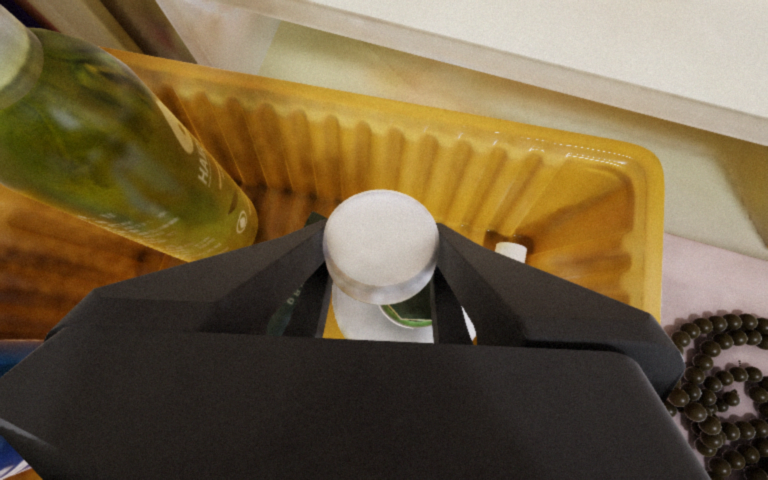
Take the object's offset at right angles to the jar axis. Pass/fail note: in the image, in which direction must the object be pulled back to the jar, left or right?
Right

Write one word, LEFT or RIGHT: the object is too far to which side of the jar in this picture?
LEFT

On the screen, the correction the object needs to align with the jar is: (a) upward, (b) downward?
(b) downward

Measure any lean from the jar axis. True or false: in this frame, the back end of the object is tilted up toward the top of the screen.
True

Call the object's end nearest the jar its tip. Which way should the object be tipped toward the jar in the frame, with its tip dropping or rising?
rising
